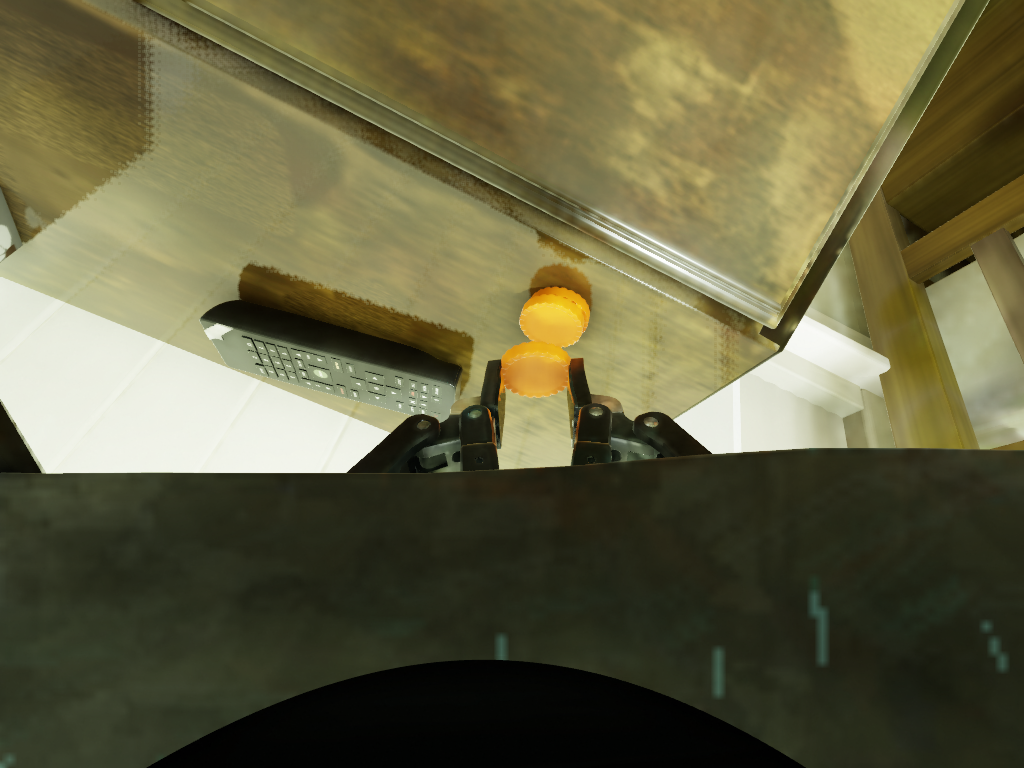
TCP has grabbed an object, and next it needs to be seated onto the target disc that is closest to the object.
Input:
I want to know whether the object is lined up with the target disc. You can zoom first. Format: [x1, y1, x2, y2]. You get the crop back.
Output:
[460, 260, 620, 420]
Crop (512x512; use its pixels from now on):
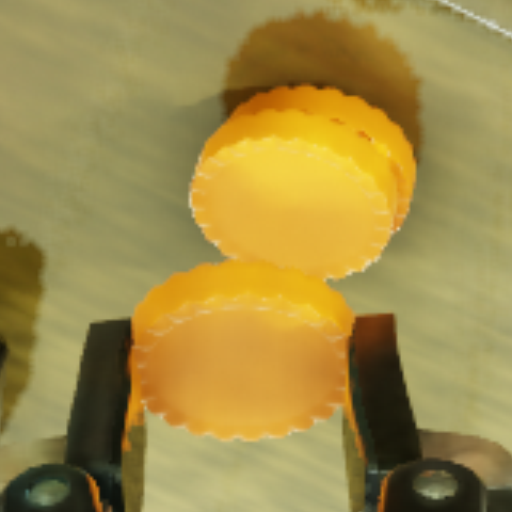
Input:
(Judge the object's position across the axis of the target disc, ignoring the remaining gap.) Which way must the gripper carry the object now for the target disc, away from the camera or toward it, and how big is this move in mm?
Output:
Away from the camera, 7.5 mm.
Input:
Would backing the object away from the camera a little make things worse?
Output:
No
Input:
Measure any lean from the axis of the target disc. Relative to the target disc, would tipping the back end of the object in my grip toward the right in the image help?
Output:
No
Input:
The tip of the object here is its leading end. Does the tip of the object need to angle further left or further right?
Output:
Further right
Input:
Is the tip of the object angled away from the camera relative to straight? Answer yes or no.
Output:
yes
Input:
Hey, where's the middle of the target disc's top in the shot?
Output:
[289, 215]
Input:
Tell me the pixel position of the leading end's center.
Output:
[242, 335]
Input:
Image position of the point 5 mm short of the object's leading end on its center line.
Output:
[242, 363]
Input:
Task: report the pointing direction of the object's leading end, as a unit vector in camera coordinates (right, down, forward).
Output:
[0.03, -0.79, 0.61]
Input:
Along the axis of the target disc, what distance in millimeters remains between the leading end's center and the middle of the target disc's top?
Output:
30.6 mm
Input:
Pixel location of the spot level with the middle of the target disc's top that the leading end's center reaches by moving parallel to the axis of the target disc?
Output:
[286, 179]
